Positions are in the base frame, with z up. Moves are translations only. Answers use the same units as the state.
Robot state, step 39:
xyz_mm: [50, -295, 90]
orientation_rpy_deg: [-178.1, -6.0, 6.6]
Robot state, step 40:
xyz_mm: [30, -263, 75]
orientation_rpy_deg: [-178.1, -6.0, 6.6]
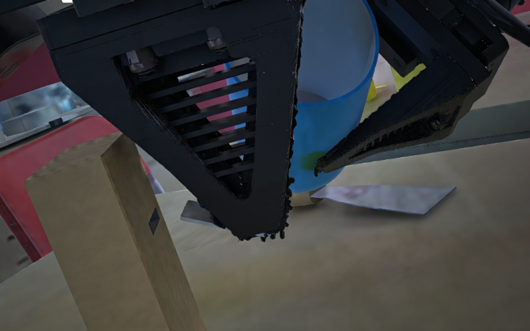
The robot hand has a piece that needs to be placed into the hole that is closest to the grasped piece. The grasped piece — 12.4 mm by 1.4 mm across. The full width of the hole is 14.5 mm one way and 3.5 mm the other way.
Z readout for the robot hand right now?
75 mm
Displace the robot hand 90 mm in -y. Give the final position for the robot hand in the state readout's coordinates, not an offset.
[30, -353, 75]
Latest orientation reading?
[-178.1, -6.0, 6.6]
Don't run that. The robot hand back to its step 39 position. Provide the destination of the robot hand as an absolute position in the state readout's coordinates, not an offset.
[50, -295, 90]
